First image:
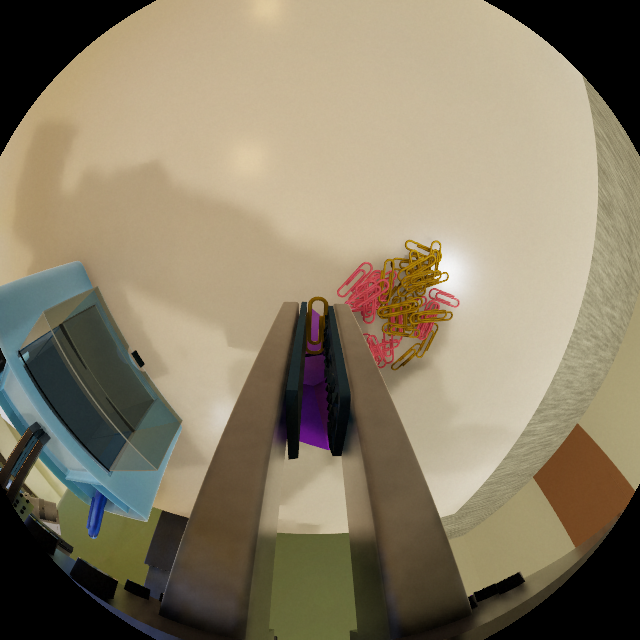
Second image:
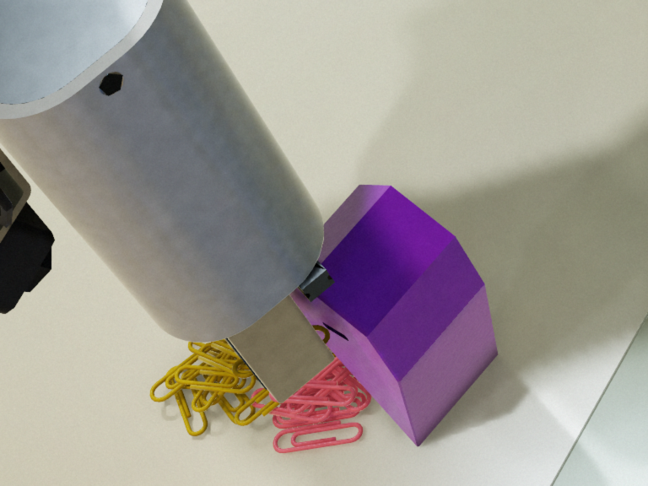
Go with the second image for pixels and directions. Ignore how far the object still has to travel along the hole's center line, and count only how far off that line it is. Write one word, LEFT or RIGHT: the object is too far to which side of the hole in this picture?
LEFT
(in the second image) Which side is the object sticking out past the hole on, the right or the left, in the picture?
left
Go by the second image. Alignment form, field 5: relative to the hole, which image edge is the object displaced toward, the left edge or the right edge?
Left edge
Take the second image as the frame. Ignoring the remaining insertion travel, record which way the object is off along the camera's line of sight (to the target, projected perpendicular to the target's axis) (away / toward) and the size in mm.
Toward, 1.0 mm
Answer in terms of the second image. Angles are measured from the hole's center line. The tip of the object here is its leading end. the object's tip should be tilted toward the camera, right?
yes
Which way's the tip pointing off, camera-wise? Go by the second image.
Away from the camera.
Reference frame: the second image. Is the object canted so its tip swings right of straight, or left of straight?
Right
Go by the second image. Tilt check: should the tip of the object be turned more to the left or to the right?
left
